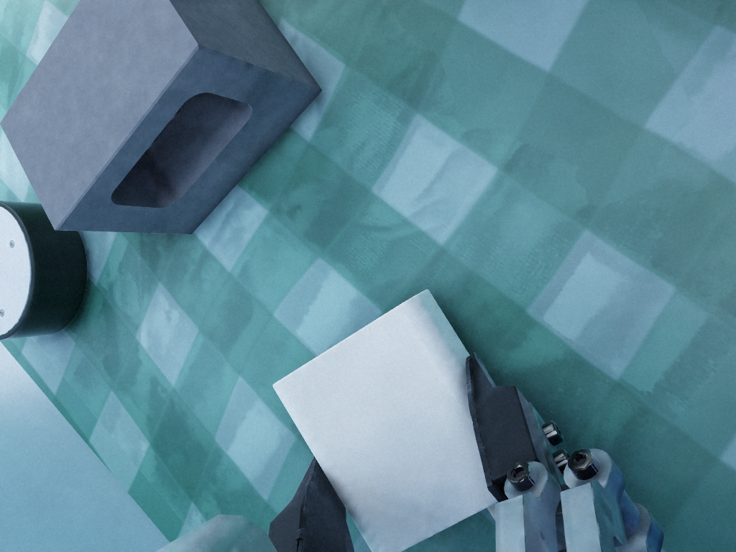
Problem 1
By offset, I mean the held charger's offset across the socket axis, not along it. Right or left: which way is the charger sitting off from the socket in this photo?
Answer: right
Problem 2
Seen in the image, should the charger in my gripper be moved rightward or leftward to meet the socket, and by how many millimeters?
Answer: Leftward, 15.1 mm
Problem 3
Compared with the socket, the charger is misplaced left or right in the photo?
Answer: Right
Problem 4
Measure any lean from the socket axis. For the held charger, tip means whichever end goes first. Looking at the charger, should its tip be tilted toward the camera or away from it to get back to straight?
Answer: away
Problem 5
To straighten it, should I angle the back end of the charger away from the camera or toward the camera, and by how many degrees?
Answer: Toward the camera, 12 degrees
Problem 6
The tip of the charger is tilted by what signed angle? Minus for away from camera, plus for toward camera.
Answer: +12°
